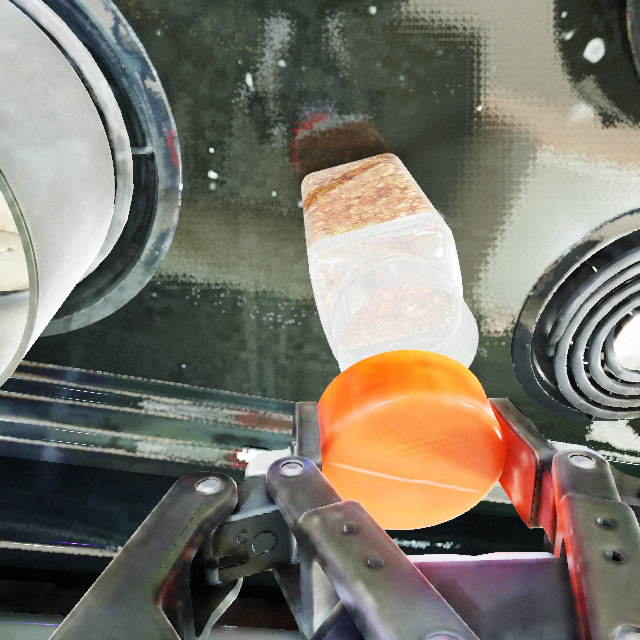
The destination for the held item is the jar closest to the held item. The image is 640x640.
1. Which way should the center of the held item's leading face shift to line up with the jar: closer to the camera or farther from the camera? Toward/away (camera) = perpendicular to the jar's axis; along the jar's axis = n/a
Closer
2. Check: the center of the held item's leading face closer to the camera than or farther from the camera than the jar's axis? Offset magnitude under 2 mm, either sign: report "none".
Farther
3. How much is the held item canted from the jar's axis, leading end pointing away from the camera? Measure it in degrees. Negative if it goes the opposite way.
1
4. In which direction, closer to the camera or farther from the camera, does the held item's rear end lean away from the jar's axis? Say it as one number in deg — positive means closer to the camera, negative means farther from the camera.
1
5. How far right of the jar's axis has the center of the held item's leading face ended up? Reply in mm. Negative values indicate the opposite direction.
-9.8
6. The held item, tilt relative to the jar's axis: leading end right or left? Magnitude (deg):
1° right
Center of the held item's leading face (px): (399, 419)
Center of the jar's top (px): (408, 349)
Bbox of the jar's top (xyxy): [337, 287, 478, 403]
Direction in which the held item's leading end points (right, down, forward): [-0.04, -0.52, 0.85]
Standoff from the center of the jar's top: 23.8 mm
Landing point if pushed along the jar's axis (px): (386, 373)
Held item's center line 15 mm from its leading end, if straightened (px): (409, 453)
